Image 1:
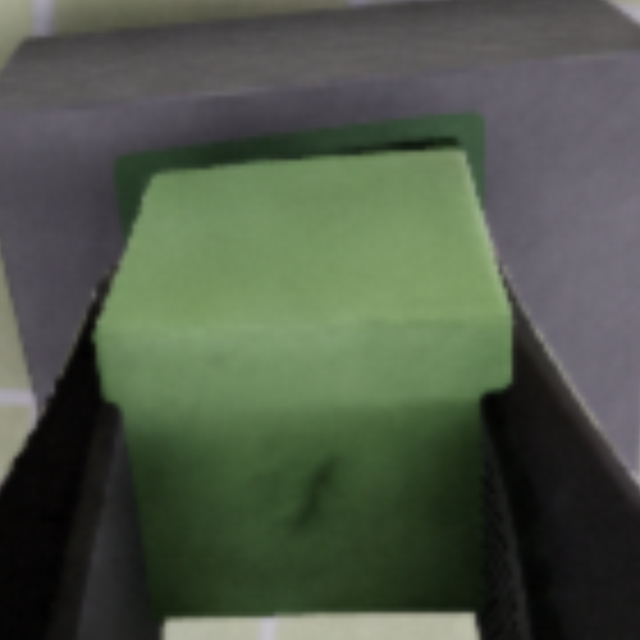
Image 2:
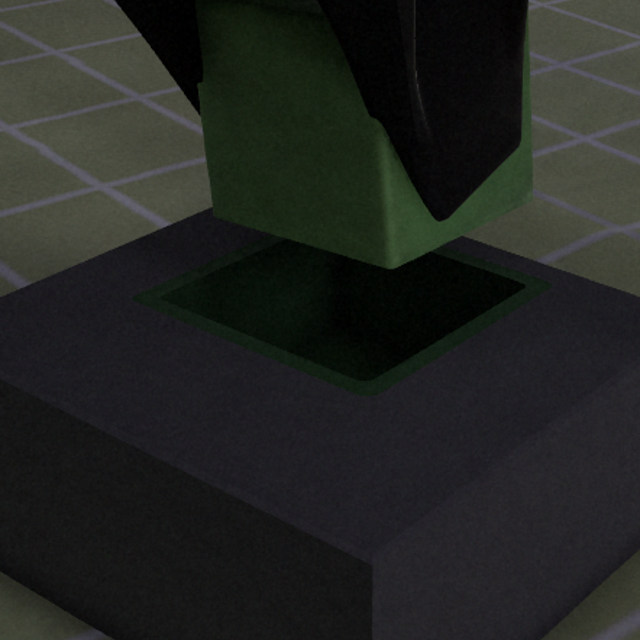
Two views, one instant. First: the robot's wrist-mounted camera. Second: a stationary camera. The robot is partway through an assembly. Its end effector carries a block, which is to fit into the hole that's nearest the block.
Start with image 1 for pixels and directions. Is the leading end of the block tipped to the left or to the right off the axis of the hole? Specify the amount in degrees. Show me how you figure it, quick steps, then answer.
Leading end at [313, 294]
30 mm back along its center line: [311, 448]
If it were straight, that would be at [333, 449]
The difference has a component of 21.1 px to the left
At about 10.84 px/mm, that's 21.1 / 10.84 = 1.9 mm
Its tail end leans asin(1.9 / 30) = 4° that way, so its leading end points to the right
Answer: right, 4 degrees

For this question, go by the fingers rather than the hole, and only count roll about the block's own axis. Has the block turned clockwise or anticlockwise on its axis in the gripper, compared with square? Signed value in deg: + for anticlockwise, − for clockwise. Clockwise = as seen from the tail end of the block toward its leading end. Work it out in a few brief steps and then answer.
Across its leading end, its midline runs from [164, 301] to [463, 287]
Square in the fingers, that would run from [164, 302] to [463, 286]
So it's rolled about 1° clockwise
Answer: -1

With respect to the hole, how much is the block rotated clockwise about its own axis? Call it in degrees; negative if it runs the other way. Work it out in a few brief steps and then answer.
Across its leading end, its midline runs from [164, 301] to [463, 287]
Matched to the hole, that would run from [165, 304] to [463, 284]
So it's rolled about 1° clockwise
Answer: +1

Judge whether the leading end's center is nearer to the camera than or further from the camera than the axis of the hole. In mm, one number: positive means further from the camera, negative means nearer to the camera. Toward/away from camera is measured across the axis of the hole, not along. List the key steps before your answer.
Image 1: leading end at [313, 294], hole at [308, 293]
Image 2: leading end at [375, 207], hole at [346, 291]
Let g be the gap along the axis, d the offset away from image 1's camera, and s the offset to the right in image 1
s ≈ 0.5 mm
In image 1 it looks 0.1 mm out along the axis: 0.48 g + 0.88 d = 0.1
In image 2 it looks 12.8 mm out along the axis: 0.89 g - 0.35 d - 0.28 s = 12.8
Solving: g = 12.0 mm, d = -6.4 mm
Answer: -6.4

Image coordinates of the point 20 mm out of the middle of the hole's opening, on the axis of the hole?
[319, 377]

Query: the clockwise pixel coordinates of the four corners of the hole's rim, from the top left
[132, 167], [460, 136], [464, 404], [176, 432]

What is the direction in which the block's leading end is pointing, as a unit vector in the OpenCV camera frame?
[0.02, -0.43, 0.90]

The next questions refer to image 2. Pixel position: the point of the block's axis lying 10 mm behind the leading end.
[372, 144]

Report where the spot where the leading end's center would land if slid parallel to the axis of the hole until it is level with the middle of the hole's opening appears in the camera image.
[374, 277]

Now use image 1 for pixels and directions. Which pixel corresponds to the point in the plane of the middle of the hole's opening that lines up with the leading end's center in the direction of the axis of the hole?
[307, 250]

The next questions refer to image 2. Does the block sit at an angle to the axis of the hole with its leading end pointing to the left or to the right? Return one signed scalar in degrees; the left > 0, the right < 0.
-3

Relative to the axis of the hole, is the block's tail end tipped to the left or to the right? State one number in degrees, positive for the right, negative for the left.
-3
